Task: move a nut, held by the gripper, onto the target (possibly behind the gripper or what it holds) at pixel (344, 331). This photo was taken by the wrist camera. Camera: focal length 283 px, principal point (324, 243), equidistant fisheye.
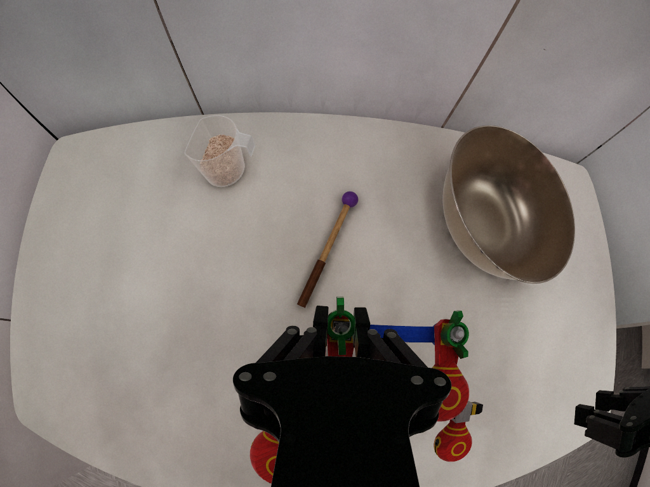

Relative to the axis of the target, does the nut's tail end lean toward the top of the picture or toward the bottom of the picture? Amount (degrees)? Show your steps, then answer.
Leading end at (340, 323)
10 mm back along its center line: (340, 325)
If it were straight, that would be at (342, 323)
The difference has a component of 1.5 px toward the bottom of the picture
At about 1.71 px/mm, that's 1.5 / 1.71 = 0.9 mm
Its tail end leans asin(0.9 / 10) = 5° that way, so its leading end points toward the top of the picture
Final answer: 5° down
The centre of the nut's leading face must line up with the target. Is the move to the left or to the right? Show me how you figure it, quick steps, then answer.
Leading end at (340, 323), target at (344, 331)
Gap along the axis ≈ 1.4 mm
Pushed straight on, it lands at (339, 323)
Its miss has a component of 4.2 px to the left
Scale that way ≈ 1.61 px/mm
Offset = 4.2 / 1.61 = 2.6 mm
Final answer: Right
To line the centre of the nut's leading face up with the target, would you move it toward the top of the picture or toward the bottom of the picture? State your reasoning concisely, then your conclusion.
Leading end at (340, 323), target at (344, 331)
Gap along the axis ≈ 1.4 mm
Pushed straight on, it lands at (339, 323)
Its miss has a component of 7.6 px toward the top of the picture
Scale that way ≈ 1.6 px/mm
Offset = 7.6 / 1.6 = 4.7 mm
Final answer: Down
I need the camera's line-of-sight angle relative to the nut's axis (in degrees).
6
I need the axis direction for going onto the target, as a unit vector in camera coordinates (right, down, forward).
[-0.06, 0.27, 0.96]
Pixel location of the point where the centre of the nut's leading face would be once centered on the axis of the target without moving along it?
(344, 331)
